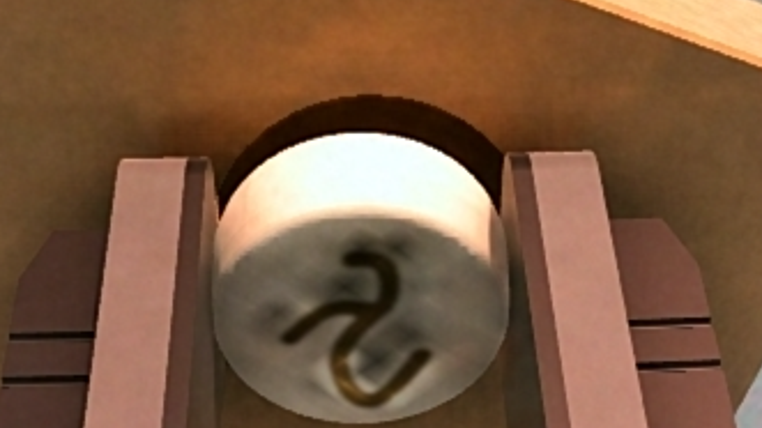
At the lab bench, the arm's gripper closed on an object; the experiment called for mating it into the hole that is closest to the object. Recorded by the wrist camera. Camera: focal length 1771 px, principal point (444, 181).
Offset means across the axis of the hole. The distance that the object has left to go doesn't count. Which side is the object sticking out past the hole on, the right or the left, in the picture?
left
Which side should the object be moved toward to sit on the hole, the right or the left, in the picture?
right
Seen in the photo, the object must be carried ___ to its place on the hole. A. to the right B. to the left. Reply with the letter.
A
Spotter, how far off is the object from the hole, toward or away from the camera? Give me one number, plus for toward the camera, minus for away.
+1.5 mm
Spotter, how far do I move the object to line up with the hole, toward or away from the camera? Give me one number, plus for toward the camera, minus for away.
-1.5 mm
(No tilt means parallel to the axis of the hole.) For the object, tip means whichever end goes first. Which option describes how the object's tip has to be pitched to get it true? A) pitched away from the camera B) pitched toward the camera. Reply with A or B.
A
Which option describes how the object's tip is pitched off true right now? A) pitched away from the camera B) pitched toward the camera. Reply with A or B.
B
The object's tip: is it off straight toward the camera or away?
Toward, by 10°.
